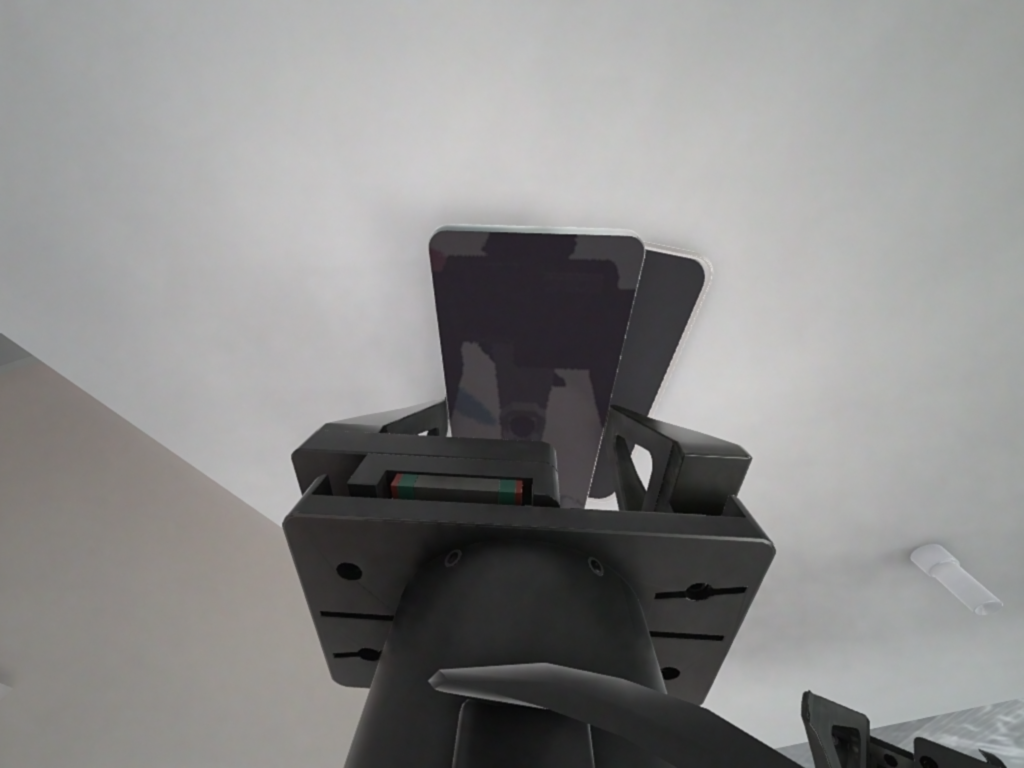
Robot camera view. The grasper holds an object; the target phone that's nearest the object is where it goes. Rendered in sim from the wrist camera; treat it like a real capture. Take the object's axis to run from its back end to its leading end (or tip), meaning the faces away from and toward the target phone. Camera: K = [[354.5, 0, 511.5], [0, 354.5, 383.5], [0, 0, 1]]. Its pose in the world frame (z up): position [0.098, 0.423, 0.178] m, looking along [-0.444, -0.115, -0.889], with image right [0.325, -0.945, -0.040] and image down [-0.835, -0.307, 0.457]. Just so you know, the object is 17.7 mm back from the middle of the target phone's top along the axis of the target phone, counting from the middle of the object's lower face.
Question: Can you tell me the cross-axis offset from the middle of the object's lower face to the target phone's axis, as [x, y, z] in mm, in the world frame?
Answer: [10.6, -31.7, 0.0]
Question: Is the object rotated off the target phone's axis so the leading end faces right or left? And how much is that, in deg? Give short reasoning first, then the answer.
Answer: Leading end at (526, 406)
10 mm back along its center line: (526, 420)
If it were straight, that would be at (526, 417)
The difference has a component of 0.9 px left
At about 2.13 px/mm, that's 0.9 / 2.13 = 0.4 mm
Its back end leans asin(0.4 / 10) = 2° that way, so its leading end points right
Answer: right, 2°
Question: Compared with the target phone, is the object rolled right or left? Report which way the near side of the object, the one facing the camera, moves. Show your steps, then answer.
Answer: Across its leading end, its midline runs from (451, 403) to (603, 410)
Matched to the target phone, that would run from (451, 394) to (600, 419)
So it's rolled about 9° left
Answer: left
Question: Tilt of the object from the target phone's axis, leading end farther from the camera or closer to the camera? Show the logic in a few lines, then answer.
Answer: If it were straight, the object would be seen about 31° from end-on
It's seen about 41° from end-on
Its back end leans 41 - 31 = 10° farther from the camera, so its leading end points closer to the camera
Answer: closer
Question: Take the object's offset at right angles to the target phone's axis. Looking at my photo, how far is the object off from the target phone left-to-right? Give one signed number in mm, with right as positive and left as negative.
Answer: -32.7 mm
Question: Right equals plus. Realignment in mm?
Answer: 32.7 mm
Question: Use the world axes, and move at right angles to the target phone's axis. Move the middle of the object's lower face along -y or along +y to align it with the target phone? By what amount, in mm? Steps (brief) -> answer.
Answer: Move right ≈ 32.7 mm, along [0.50, -0.86, 0.00]
Move farther from the camera ≈ 6.8 mm, along [-0.86, -0.50, 0.00]
y: 32.7 × -0.86 + 6.8 × -0.5 = -31.5 mm
Answer: -y, 31.5 mm
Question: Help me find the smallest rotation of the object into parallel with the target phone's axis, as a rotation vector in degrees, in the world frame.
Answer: [-3, 9, 0]
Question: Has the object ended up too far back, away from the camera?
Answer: No
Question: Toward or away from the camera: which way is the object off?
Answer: Toward the camera
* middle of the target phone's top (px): (589, 391)
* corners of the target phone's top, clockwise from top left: (556, 229), (715, 262), (612, 502), (500, 483)
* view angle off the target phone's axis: 30°
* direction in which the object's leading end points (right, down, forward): [0.05, -0.60, 0.80]
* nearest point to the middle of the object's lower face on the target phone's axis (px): (595, 408)
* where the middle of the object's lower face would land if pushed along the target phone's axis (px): (526, 389)
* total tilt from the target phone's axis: 10°
